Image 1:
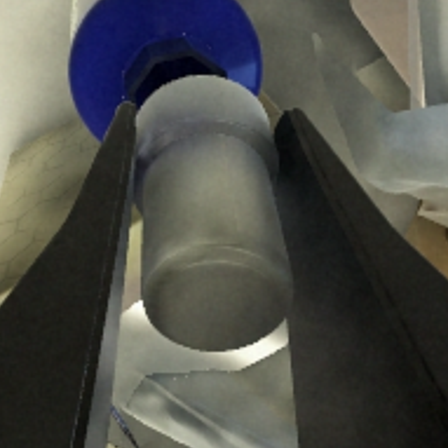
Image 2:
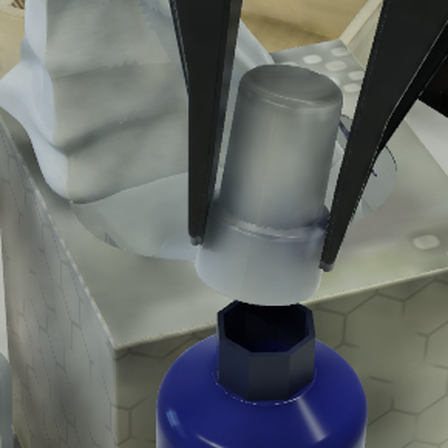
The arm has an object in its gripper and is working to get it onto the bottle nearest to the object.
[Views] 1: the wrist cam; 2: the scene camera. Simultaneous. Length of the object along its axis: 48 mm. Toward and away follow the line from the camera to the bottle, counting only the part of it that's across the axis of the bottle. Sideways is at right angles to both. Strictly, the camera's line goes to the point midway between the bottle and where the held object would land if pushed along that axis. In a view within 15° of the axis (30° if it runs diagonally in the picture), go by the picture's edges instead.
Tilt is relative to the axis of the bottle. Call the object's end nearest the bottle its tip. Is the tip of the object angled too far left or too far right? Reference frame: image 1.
Too far right

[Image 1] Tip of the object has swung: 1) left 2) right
2

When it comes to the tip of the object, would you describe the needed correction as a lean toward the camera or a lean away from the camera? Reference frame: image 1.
Away

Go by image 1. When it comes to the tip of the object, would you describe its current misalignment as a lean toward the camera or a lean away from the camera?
Toward

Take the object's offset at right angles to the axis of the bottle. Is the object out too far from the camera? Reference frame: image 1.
Yes

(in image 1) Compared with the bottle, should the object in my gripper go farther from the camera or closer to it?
It should go closer to the camera.
